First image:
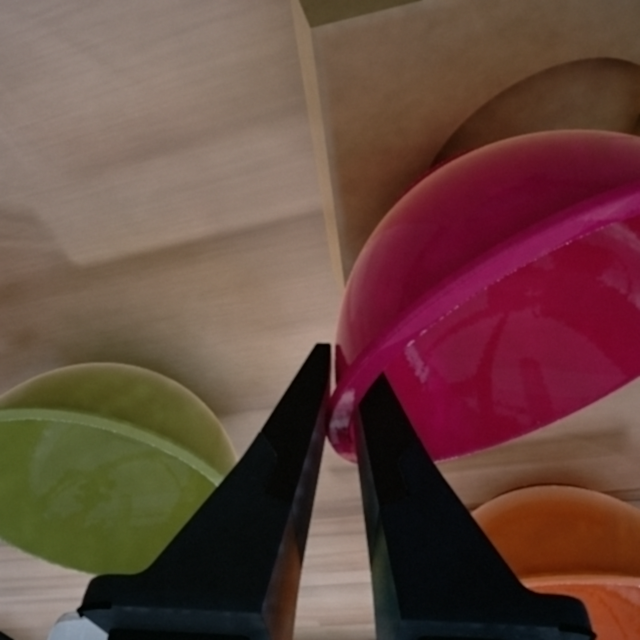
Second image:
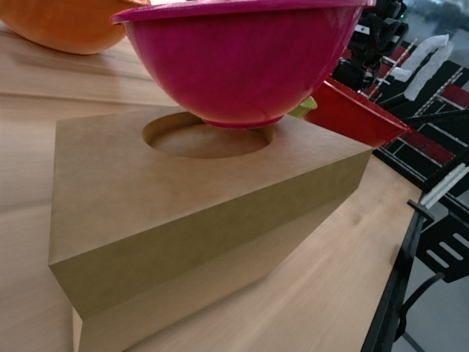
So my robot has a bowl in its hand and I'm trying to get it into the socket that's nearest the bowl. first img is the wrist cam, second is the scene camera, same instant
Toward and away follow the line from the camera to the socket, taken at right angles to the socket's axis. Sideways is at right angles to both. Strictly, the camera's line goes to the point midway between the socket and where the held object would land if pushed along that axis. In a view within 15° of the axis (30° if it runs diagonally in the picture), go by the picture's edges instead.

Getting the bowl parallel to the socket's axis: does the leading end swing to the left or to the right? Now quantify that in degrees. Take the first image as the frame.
Right, 4°
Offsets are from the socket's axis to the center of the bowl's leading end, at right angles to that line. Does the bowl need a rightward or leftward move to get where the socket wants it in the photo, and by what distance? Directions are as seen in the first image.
Rightward, 24.0 mm
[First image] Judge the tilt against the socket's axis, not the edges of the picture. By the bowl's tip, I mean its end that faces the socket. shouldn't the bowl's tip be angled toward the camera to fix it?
no
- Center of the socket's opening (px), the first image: (537, 173)
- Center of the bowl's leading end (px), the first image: (459, 214)
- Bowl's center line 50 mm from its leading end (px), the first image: (550, 356)
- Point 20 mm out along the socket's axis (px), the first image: (569, 222)
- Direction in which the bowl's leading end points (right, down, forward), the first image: [-0.32, -0.79, 0.52]
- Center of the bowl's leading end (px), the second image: (242, 113)
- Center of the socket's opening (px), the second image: (210, 128)
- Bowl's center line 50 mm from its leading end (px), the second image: (239, 12)
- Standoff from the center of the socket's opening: 4.0 mm
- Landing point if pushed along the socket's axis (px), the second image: (242, 119)
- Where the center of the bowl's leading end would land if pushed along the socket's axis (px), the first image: (454, 205)
